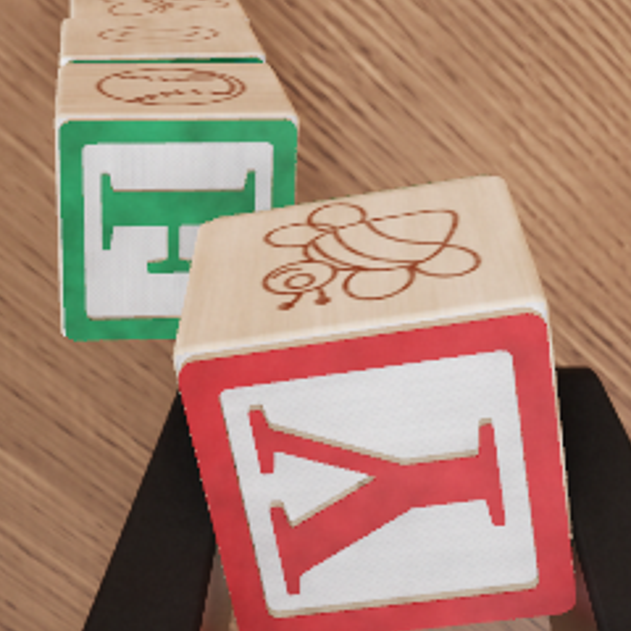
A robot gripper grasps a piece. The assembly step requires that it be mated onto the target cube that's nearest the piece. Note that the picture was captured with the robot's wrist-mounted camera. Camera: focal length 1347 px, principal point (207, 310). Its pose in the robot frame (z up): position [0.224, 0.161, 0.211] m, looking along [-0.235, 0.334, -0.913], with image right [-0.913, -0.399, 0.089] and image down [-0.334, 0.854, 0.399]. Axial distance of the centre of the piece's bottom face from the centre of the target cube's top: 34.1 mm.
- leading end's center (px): (370, 327)
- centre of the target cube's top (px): (178, 233)
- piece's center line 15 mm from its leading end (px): (376, 402)
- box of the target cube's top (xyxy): [57, 118, 298, 342]
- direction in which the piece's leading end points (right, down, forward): [0.07, -0.44, 0.89]
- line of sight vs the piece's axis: 27°
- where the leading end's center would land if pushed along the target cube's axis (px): (315, 214)
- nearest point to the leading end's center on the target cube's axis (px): (201, 351)

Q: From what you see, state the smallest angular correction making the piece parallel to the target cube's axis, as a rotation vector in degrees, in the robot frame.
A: [6, -7, 0]

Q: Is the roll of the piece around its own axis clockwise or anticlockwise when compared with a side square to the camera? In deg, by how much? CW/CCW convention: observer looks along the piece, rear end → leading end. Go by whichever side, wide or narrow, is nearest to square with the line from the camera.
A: 5° anticlockwise

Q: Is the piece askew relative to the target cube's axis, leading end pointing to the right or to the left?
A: right

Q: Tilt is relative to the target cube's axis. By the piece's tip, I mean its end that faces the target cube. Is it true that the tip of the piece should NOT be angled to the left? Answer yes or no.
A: no

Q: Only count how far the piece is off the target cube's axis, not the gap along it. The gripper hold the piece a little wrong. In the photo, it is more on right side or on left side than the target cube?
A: Right side

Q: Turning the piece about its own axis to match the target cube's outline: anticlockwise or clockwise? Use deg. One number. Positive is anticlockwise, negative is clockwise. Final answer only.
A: -12

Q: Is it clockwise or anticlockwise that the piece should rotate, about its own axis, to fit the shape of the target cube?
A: clockwise

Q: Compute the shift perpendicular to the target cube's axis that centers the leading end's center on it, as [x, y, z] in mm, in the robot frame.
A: [14.9, 8.7, 0.0]

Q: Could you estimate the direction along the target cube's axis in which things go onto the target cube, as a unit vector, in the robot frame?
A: [0.00, 0.00, -1.00]

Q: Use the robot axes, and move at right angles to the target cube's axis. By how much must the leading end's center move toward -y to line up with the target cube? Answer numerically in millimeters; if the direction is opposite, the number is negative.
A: -8.7

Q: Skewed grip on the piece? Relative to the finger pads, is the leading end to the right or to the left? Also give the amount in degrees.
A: 0°
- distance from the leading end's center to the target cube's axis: 17.2 mm
